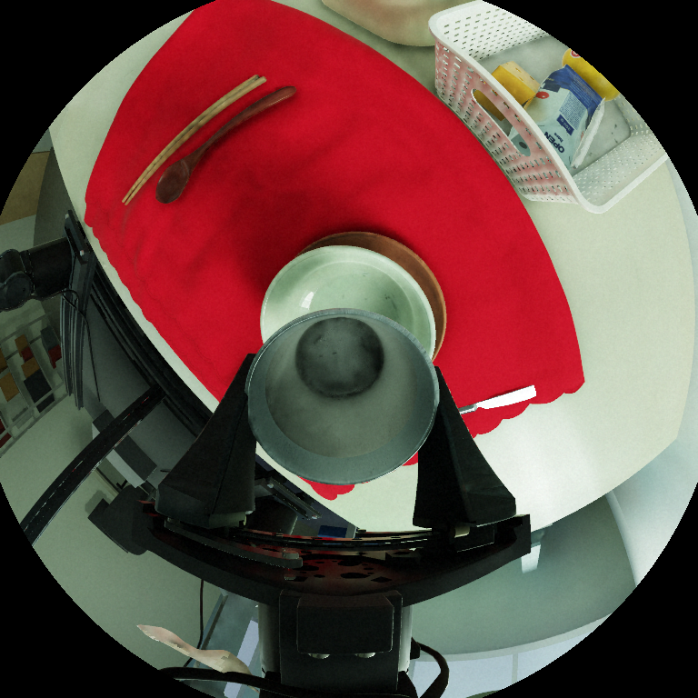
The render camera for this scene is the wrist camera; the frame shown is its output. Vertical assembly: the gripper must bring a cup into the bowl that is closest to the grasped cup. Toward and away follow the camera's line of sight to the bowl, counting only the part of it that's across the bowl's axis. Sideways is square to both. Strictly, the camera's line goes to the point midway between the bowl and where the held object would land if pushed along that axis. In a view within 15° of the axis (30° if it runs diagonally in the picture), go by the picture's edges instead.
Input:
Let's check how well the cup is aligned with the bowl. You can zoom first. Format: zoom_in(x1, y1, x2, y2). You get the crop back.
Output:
zoom_in(240, 190, 540, 490)
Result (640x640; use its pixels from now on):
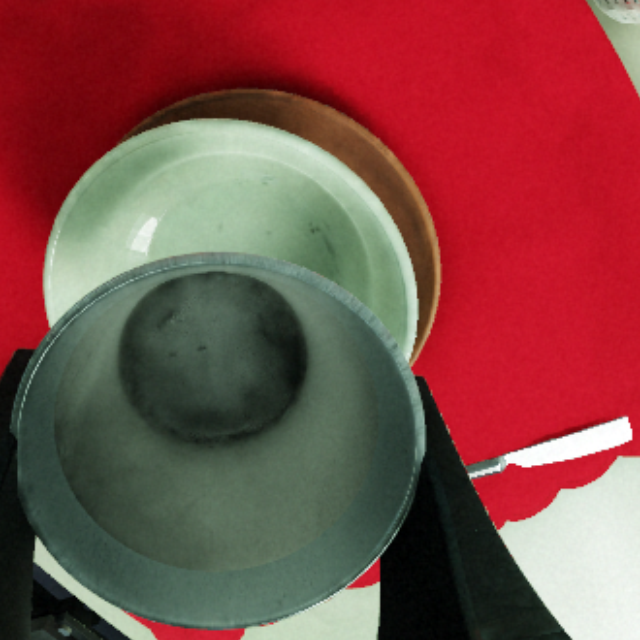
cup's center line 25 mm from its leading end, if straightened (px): (192, 401)
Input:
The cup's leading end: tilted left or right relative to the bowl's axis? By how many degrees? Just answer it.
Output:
7 degrees left
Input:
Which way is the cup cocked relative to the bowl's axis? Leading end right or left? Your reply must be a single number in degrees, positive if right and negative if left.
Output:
-7
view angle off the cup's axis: 15 degrees
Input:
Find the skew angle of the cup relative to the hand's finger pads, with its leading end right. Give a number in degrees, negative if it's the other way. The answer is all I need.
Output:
0
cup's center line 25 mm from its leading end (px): (214, 382)
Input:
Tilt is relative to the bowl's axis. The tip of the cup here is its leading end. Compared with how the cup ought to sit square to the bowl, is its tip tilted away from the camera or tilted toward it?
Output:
Away from the camera
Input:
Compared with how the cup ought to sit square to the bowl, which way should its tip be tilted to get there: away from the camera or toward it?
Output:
Toward it
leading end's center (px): (212, 358)
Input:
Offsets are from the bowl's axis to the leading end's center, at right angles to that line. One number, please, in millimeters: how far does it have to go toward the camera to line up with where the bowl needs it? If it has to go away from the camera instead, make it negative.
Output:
+7 mm
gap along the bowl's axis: 11 mm
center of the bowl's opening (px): (217, 320)
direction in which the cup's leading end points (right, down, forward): [-0.05, -0.22, 0.97]
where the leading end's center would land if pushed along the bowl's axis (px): (220, 343)
